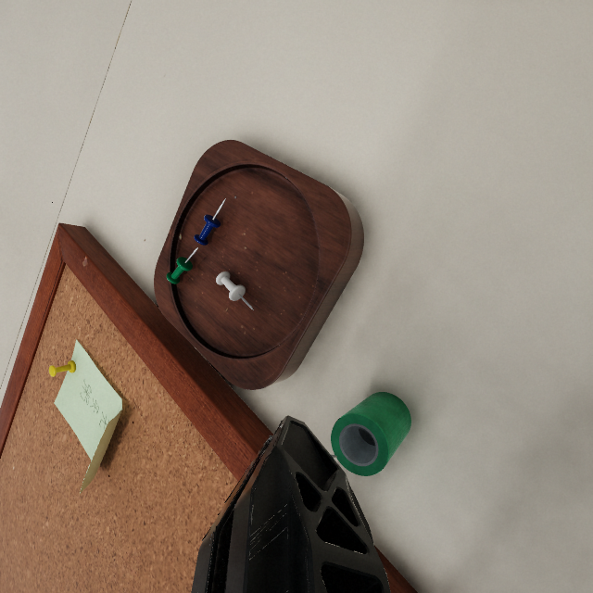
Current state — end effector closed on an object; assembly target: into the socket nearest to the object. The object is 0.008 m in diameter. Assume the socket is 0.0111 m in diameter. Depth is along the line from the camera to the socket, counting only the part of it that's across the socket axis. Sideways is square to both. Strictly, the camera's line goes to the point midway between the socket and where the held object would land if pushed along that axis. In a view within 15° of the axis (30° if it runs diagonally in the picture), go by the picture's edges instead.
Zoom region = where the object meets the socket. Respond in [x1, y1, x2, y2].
[270, 400, 390, 520]
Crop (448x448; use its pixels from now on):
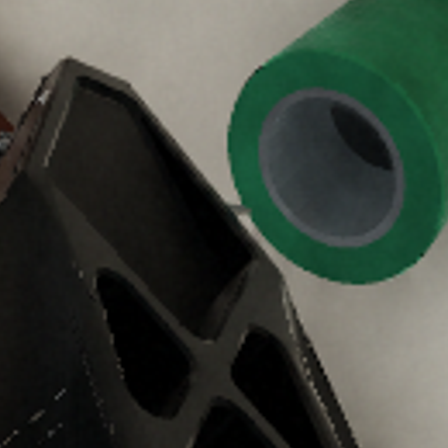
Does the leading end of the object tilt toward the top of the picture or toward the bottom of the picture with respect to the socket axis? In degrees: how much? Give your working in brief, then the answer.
Leading end at (252, 210)
10 mm back along its center line: (161, 206)
If it were straight, that would be at (196, 264)
The difference has a component of 66.5 px toward the top of the picture
At about 14.4 px/mm, that's 66.5 / 14.4 = 4.6 mm
Its back end leans asin(4.6 / 10) = 27° that way, so its leading end points toward the bottom of the picture
Answer: 27 deg down
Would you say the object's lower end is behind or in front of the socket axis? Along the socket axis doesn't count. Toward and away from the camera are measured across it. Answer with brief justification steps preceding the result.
Leading end at (252, 210), socket at (329, 167)
Gap along the axis ≈ 4.0 mm
Pushed straight in, it lands at (272, 191)
Its miss has a component of 59.5 px away from the viewer
Scale that way ≈ 10.49 px/mm
Offset = 59.5 / 10.49 = 5.7 mm
Answer: behind
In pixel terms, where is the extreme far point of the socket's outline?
(287, 208)
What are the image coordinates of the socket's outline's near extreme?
(372, 124)
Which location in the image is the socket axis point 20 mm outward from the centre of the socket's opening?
(222, 276)
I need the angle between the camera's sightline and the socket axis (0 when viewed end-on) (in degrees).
31
